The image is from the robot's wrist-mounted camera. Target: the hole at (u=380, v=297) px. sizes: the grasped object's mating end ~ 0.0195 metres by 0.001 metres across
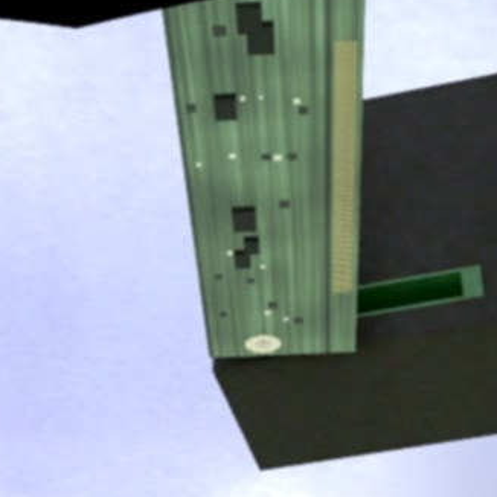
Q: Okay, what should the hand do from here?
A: Swing the grasped object's tail end 9 degrees left and 15 degrees away from the camera, pivoting on its leading end. Shift the grasped object 15.0 mm right and 5.5 mm away from the camera. Then push it straight in.
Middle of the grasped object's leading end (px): (282, 351)
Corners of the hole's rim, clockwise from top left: (299, 299), (460, 271), (463, 296), (300, 324)
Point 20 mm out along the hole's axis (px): (346, 202)
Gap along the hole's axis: 3.6 mm
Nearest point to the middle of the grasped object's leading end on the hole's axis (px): (374, 281)
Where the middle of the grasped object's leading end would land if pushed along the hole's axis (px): (288, 367)
